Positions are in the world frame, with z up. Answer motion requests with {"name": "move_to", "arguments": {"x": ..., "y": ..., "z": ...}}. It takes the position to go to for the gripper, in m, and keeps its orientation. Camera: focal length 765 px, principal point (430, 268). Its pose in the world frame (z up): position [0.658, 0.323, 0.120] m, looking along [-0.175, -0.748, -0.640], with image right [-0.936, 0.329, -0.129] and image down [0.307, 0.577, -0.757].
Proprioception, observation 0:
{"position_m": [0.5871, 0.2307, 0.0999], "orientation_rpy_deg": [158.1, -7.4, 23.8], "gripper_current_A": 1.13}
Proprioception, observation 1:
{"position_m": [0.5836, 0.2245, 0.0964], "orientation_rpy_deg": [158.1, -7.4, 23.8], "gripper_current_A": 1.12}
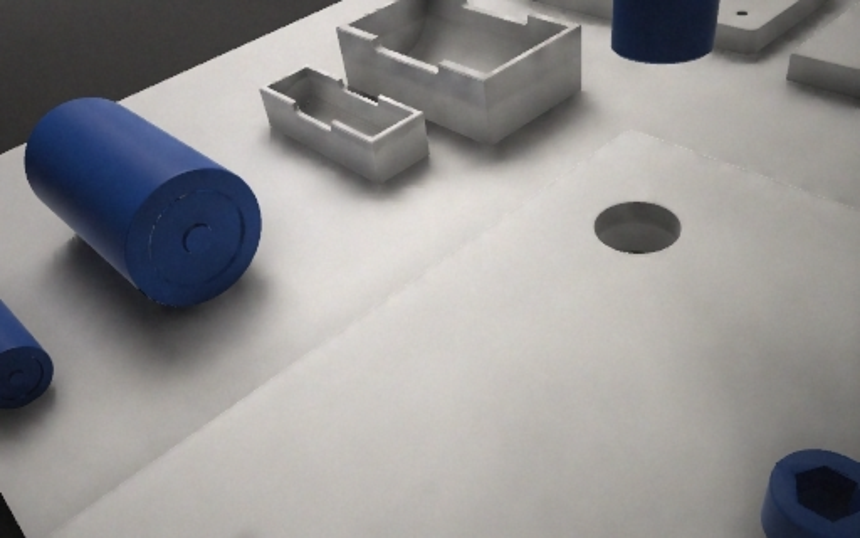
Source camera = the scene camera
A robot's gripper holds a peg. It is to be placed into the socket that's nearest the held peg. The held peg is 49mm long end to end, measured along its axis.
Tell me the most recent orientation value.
[158.1, -7.4, 23.8]

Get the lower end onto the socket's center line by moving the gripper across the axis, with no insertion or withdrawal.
{"name": "move_to", "arguments": {"x": 0.5822, "y": 0.2182, "z": 0.0964}}
